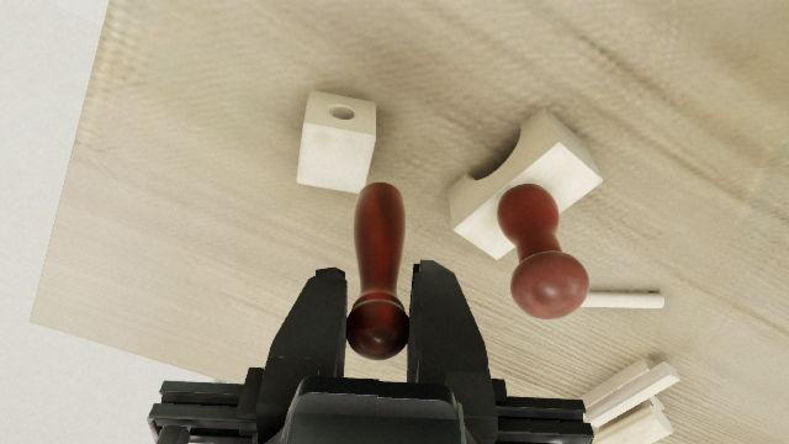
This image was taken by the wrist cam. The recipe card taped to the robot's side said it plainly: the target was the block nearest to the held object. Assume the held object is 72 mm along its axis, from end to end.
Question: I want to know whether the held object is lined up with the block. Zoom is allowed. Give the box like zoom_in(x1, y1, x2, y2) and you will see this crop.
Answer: zoom_in(200, 70, 550, 420)
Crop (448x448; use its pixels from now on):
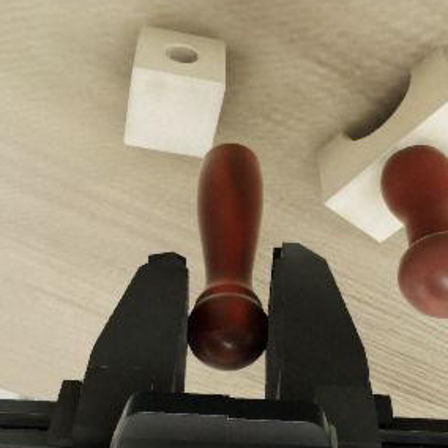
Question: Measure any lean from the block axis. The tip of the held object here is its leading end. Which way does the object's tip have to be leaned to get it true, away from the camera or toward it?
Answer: Toward
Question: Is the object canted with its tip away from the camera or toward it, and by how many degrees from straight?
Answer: Tip away from the camera, 3°
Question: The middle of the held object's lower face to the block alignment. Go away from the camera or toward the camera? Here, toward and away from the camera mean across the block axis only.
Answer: toward
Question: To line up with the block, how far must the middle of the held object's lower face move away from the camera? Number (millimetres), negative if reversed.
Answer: -2.3
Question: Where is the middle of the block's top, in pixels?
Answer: (172, 117)
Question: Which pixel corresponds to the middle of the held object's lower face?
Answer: (230, 166)
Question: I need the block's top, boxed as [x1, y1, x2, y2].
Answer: [122, 68, 226, 160]
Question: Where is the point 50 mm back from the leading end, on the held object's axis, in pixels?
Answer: (228, 287)
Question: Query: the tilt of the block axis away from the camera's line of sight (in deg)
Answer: 34°
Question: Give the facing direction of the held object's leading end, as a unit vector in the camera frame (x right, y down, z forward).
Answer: [-0.01, -0.61, 0.79]
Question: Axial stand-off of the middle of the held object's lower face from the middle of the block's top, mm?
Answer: 19.8 mm
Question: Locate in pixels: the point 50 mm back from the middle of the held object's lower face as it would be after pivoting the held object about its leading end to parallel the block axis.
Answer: (227, 294)
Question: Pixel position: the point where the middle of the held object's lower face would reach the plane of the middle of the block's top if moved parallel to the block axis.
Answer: (231, 128)
